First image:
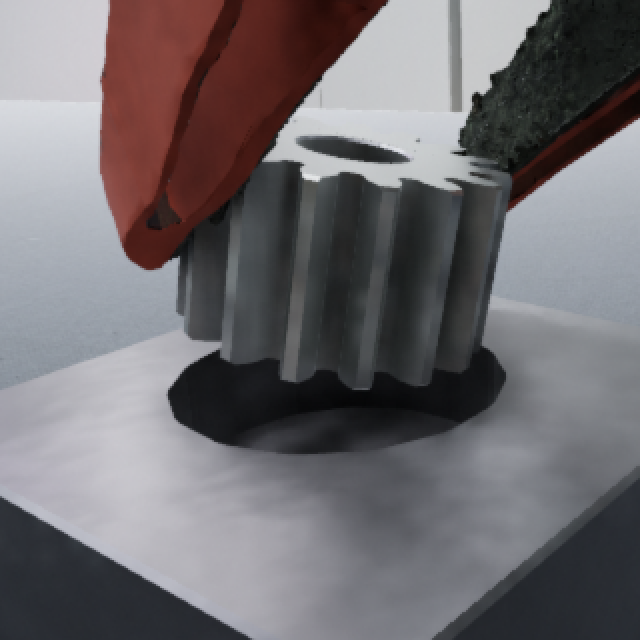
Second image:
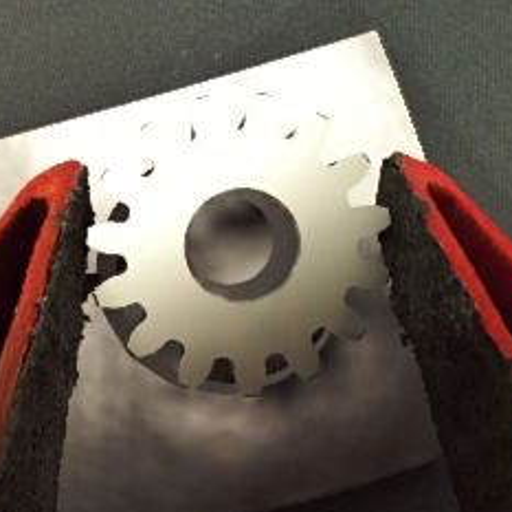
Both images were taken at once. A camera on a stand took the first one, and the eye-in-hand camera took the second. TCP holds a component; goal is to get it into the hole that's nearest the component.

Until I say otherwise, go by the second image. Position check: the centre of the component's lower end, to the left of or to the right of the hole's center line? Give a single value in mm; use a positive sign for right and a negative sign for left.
2
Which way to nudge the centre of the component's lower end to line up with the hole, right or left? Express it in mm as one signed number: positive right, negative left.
-2
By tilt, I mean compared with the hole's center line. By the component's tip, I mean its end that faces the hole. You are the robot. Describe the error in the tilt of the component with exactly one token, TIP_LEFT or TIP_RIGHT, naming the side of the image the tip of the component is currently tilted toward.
TIP_LEFT
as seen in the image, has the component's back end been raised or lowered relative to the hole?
it's been lowered.
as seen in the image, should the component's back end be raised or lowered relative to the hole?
it should be raised.
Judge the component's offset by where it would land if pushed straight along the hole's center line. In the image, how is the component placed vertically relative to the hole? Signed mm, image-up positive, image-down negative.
+5 mm
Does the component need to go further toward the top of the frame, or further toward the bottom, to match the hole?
Further toward the bottom
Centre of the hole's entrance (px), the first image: [339, 377]
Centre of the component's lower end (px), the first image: [332, 326]
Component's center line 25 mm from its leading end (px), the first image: [354, 150]
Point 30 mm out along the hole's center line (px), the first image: [324, 160]
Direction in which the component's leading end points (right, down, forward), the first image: [-0.17, 0.91, 0.37]
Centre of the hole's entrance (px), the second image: [221, 268]
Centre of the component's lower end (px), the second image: [229, 240]
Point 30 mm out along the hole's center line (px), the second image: [202, 257]
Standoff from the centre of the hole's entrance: 6 mm
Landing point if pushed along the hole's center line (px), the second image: [231, 243]
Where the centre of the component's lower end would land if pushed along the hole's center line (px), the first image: [335, 364]
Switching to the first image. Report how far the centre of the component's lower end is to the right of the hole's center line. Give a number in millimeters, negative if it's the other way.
-1
